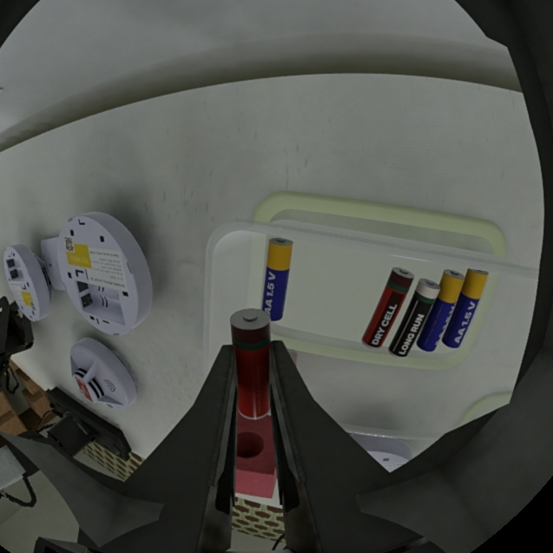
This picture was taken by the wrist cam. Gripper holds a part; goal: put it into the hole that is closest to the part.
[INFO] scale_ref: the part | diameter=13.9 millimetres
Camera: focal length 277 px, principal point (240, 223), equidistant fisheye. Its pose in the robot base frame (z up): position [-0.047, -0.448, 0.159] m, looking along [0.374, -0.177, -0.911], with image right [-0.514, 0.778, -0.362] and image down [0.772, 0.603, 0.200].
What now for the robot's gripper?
Shift the part 4.3 mm to the left and 2.7 mm toward the viewer. Then guide it straight in.
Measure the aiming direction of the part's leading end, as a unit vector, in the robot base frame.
[0.81, 0.59, -0.02]
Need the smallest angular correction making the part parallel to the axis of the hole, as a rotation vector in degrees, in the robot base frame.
[1, -1, 0]
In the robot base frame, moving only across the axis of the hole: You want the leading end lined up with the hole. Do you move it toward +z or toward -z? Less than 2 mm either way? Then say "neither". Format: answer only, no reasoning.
+z
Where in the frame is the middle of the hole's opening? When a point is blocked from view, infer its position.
(246, 444)
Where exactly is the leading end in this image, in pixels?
(254, 407)
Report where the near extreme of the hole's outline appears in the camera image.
(247, 458)
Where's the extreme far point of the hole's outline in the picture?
(246, 431)
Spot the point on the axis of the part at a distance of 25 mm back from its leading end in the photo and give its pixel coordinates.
(252, 368)
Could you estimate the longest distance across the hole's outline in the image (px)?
34
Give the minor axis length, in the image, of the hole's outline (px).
26
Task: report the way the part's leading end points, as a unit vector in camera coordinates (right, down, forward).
[0.05, 0.97, 0.22]
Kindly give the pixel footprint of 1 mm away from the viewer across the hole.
1.5
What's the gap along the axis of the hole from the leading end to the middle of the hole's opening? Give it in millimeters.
26.9 mm
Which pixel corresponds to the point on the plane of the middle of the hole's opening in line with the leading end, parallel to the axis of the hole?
(255, 440)
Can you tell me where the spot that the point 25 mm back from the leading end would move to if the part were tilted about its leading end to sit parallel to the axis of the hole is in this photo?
(252, 367)
